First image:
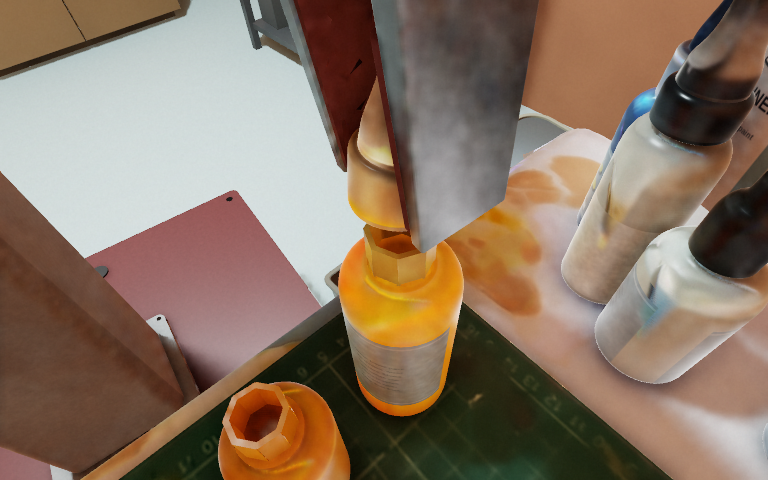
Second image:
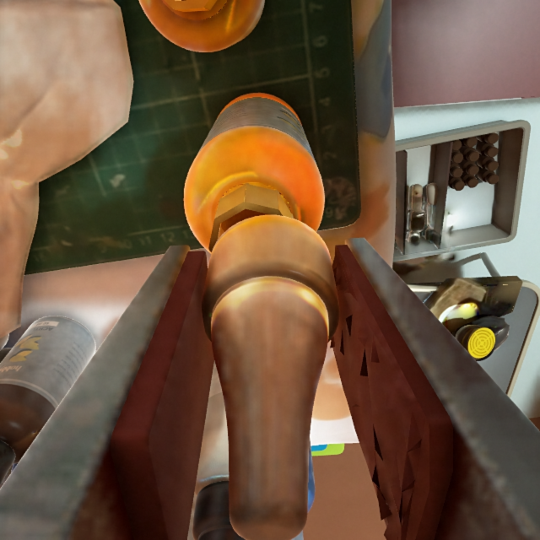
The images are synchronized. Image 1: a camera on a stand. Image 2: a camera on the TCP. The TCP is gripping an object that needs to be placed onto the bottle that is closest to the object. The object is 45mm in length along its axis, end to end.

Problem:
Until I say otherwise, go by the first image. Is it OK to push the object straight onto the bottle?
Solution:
Not yet. Tilt the object's tail end 4.1° left, pivoting on its leading end. Move the object 3.9 mm closer to the camera. Then guide it straight on.
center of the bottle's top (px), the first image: (400, 229)
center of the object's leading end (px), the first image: (396, 196)
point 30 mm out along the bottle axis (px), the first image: (398, 123)
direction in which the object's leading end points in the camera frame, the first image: [-0.03, 0.66, 0.75]
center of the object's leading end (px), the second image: (270, 267)
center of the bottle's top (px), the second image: (252, 243)
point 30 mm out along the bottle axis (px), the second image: (245, 342)
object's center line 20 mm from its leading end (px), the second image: (269, 345)
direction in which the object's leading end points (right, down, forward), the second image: [0.00, -0.58, 0.82]
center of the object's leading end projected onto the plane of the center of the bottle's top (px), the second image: (270, 249)
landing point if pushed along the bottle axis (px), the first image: (397, 217)

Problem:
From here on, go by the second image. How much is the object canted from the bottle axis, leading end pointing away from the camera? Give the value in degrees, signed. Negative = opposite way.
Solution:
-4.5

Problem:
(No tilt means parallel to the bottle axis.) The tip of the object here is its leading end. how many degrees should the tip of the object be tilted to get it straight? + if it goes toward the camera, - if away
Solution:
-4.5°
